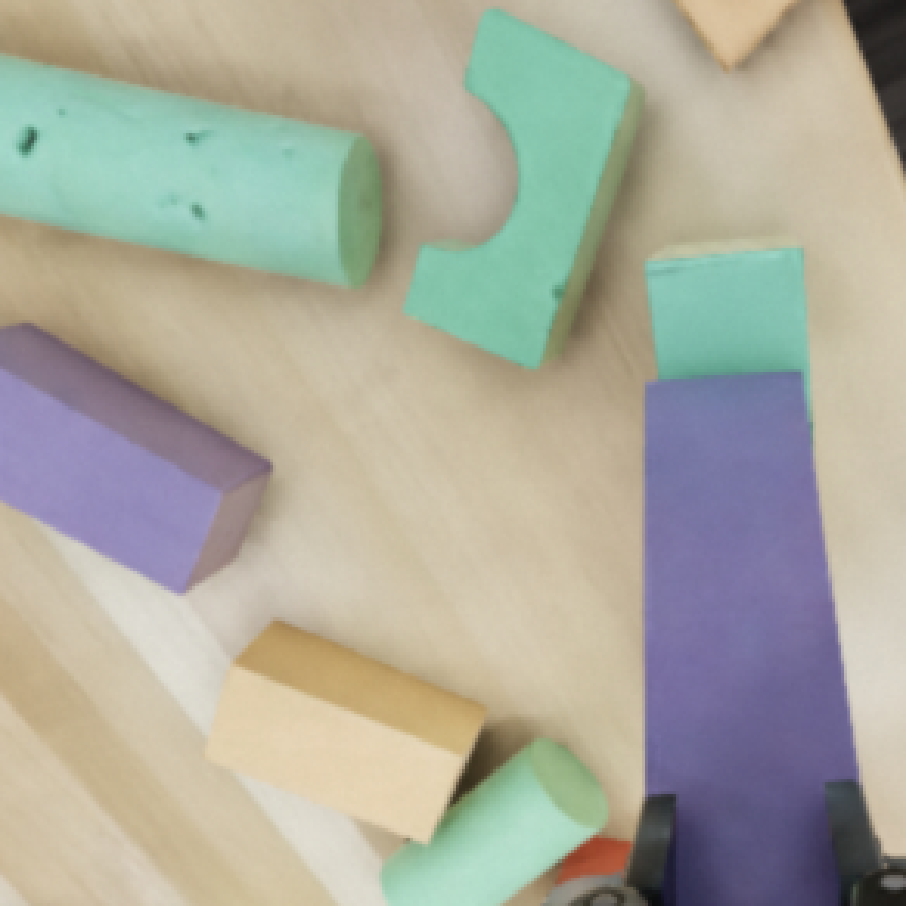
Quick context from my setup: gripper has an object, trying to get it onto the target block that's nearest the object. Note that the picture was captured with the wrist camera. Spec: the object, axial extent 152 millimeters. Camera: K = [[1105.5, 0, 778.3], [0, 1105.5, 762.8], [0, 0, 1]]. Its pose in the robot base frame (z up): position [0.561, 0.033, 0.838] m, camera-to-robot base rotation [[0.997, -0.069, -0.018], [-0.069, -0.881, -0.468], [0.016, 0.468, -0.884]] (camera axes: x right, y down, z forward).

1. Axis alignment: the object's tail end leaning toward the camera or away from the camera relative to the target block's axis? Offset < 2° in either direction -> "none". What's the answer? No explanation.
none
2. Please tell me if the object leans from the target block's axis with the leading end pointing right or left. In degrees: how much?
0°
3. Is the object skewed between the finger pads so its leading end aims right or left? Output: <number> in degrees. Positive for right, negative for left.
0
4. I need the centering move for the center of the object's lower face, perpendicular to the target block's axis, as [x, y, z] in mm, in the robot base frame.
[2.7, -12.2, 0.0]
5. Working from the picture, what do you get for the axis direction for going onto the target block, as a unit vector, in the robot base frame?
[0.00, 0.00, -1.00]
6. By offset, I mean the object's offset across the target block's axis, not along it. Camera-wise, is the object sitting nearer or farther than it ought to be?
nearer
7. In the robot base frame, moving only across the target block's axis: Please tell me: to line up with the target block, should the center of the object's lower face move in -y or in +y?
-y
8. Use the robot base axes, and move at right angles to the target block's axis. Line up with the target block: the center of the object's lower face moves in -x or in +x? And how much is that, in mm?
+x, 2.7 mm
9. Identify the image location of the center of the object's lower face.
[735, 529]
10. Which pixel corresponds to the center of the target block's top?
[749, 572]
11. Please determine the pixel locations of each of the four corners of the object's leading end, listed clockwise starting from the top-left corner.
[644, 379], [802, 369], [815, 661], [676, 669]
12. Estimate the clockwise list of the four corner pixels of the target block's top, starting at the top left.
[641, 259], [804, 247], [834, 817], [707, 826]
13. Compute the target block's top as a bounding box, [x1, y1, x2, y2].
[641, 247, 834, 826]
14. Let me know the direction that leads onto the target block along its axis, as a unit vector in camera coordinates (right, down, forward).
[-0.02, -0.47, 0.88]
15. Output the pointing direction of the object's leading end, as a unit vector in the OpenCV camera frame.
[-0.02, -0.47, 0.88]
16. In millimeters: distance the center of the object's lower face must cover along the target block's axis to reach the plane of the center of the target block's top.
Unclear from this far: probably 0 to 19 mm. A closer look would settle it.
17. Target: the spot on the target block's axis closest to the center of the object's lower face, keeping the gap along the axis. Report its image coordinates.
[749, 574]
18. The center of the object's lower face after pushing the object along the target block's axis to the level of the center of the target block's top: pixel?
[735, 526]
